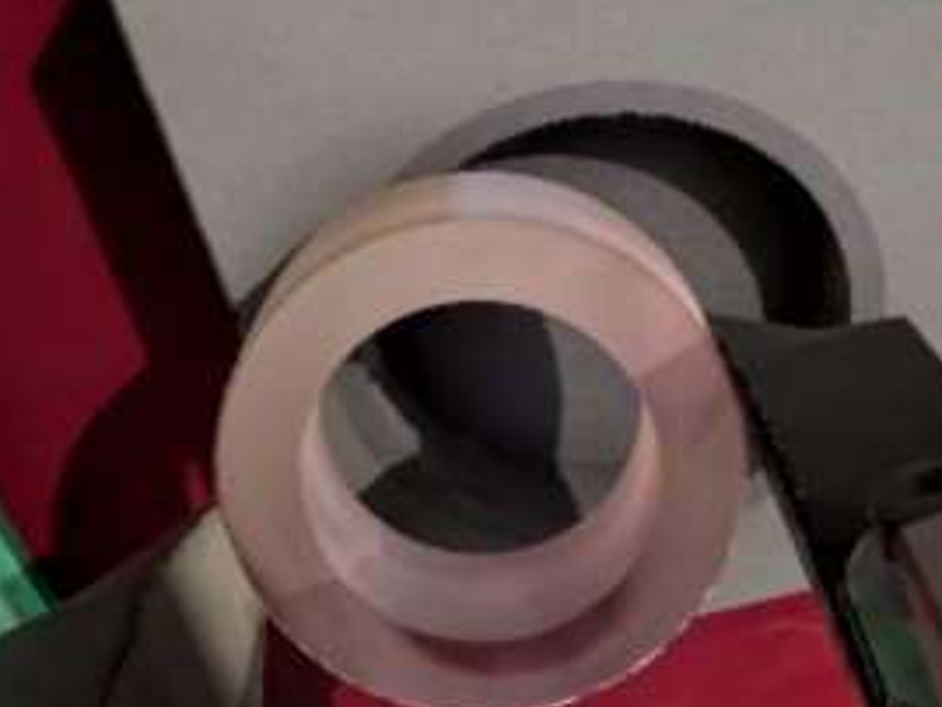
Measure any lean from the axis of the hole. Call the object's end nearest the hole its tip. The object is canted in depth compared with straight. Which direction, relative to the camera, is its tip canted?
Away from the camera
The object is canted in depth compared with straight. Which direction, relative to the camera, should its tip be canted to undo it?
Toward the camera
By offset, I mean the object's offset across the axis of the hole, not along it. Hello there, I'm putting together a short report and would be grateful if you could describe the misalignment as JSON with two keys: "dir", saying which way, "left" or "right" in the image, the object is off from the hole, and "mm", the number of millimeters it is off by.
{"dir": "left", "mm": 12.3}
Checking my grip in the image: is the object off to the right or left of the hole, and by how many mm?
Left, 12.3 mm
